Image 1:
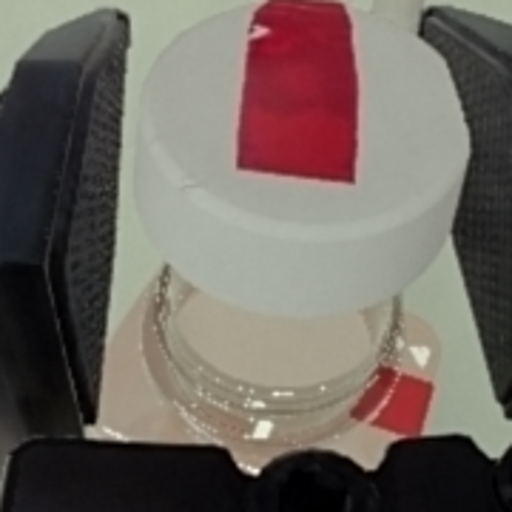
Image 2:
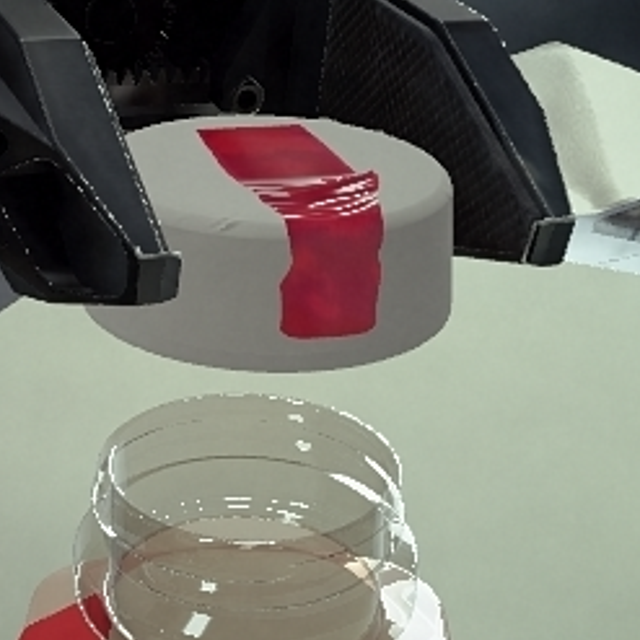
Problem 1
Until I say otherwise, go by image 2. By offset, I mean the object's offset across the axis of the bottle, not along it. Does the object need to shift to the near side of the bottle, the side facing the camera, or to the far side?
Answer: far
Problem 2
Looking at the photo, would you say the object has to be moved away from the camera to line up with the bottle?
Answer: Yes
